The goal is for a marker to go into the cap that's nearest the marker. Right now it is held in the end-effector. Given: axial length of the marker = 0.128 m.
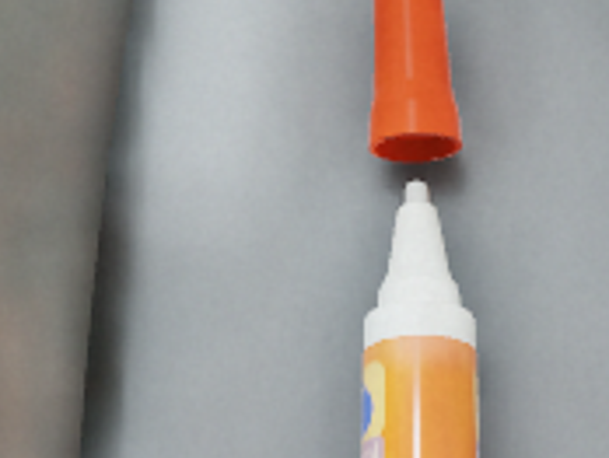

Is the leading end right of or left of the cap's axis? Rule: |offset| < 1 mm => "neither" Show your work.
Leading end at (416, 184), cap at (415, 148)
Gap along the axis ≈ 4.4 mm
Pushed straight in, it lands at (415, 157)
Its miss has a component of 0.7 px left
Scale that way ≈ 6.38 px/mm
Offset = 0.7 / 6.38 = 0.1 mm
Final answer: neither

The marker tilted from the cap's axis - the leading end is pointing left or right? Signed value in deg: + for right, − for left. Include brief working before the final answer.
Leading end at (416, 184)
30 mm back along its center line: (419, 364)
If it were straight, that would be at (423, 375)
The difference has a component of 3.1 px left
At about 6.82 px/mm, that's 3.1 / 6.82 = 0.5 mm
Its rear end leans asin(0.5 / 30) = 1° that way, so its leading end points right
Final answer: 1

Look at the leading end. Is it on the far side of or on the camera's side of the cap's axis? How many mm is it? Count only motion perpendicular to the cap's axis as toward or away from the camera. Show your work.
Leading end at (416, 184), cap at (415, 148)
Gap along the axis ≈ 4.4 mm
Pushed straight in, it lands at (415, 157)
Its miss has a component of 8.9 px away from the camera
Scale that way ≈ 2.01 px/mm
Offset = 8.9 / 2.01 = 4.4 mm
Final answer: Far side, 4.4 mm

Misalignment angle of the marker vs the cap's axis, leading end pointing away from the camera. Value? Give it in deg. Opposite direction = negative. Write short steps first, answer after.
If it were straight, the marker would be seen about 74° from end-on
It's seen about 58° from end-on
Its rear end leans 74 - 58 = 16° towards the camera, so its leading end points away from the camera
Final answer: 16
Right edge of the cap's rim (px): (457, 146)
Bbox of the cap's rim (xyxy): [374, 134, 457, 161]
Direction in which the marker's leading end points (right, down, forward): [0.03, -0.90, 0.44]
